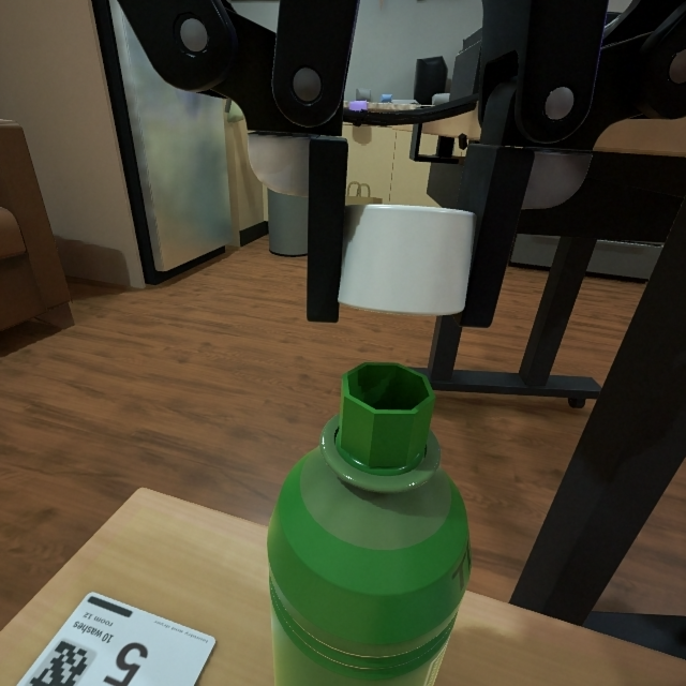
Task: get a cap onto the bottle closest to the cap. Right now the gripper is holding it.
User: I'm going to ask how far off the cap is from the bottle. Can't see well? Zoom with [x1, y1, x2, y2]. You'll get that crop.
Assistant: [230, 150, 530, 450]
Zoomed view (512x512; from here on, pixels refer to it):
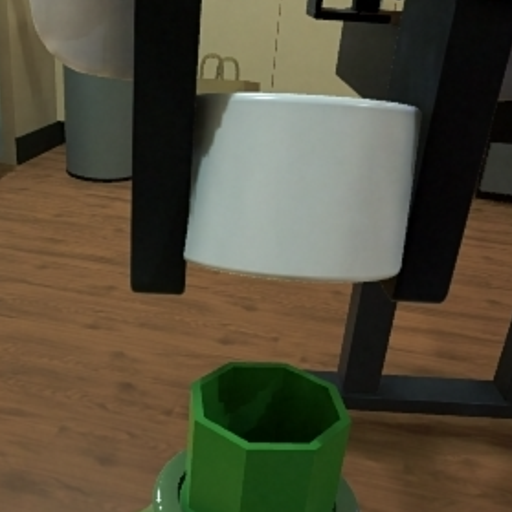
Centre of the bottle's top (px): (268, 401)
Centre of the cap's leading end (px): (285, 262)
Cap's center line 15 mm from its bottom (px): (296, 148)
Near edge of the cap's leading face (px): (282, 281)
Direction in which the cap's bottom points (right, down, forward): [-0.06, 0.96, 0.26]
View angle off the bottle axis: 56°
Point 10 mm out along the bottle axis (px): (275, 344)
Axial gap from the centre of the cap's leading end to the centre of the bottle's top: 0.0227 m
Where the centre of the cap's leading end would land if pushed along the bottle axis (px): (268, 400)
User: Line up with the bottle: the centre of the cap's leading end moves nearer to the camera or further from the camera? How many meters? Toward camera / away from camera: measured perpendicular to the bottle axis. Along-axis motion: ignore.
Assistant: 0.0003 m nearer
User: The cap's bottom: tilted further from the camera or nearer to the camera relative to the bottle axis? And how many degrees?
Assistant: 13° nearer
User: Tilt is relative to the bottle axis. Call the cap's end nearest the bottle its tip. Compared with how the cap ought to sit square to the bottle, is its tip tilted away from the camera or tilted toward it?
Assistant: Toward it
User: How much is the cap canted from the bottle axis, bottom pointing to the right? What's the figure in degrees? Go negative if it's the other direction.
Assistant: 2
